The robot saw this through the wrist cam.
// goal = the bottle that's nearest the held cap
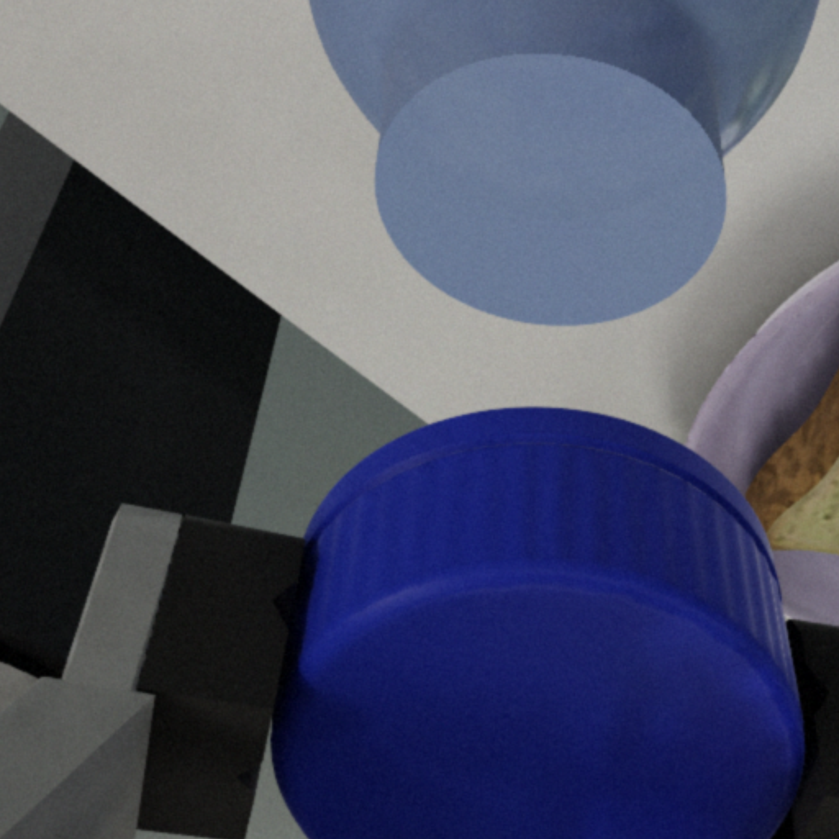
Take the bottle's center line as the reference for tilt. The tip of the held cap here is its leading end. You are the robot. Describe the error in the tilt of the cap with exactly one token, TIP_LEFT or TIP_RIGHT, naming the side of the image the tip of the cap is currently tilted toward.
TIP_LEFT
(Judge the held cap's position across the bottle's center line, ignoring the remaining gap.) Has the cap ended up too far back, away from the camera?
Yes
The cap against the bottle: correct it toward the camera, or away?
toward the camera
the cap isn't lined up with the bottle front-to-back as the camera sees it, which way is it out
back, away from the camera
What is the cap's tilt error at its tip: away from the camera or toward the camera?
The tip is off by 12° away from the camera.
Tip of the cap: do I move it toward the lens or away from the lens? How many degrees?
Toward the lens, 12°
